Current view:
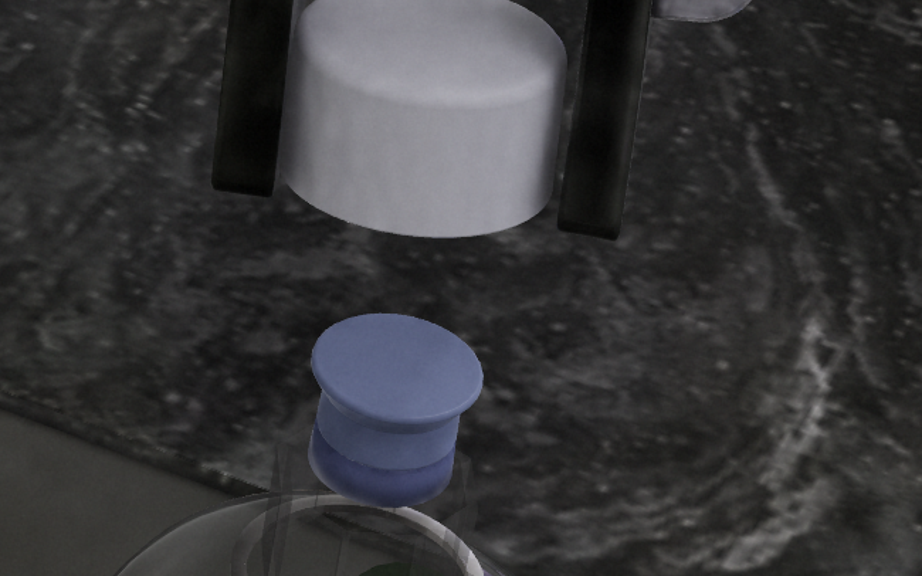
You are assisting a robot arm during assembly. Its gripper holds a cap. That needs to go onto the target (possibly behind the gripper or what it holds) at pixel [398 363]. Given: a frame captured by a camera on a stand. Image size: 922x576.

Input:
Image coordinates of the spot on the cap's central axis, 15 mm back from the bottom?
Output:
(429,56)
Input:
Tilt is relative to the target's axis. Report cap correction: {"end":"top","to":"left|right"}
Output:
{"end":"top","to":"right"}
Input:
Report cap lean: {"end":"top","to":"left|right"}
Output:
{"end":"top","to":"left"}
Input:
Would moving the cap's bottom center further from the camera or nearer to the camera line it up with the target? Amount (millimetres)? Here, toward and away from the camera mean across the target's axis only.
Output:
0.0 mm
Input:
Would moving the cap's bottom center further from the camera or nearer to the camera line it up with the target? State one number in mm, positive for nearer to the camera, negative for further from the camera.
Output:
0.0
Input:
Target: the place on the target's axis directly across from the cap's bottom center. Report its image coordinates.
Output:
(432,176)
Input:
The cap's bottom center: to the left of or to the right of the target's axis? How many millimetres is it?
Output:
Left, 2.0 mm
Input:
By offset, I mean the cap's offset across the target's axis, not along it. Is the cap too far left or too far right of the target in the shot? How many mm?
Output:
Left, 2.0 mm
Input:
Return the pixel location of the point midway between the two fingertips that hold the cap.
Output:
(409,195)
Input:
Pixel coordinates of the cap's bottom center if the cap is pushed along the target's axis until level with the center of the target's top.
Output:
(381,360)
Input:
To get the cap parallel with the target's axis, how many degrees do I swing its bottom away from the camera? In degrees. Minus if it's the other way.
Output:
8
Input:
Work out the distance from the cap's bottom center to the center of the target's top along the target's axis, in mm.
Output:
27.3 mm
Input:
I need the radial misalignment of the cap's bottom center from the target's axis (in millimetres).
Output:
2.0 mm
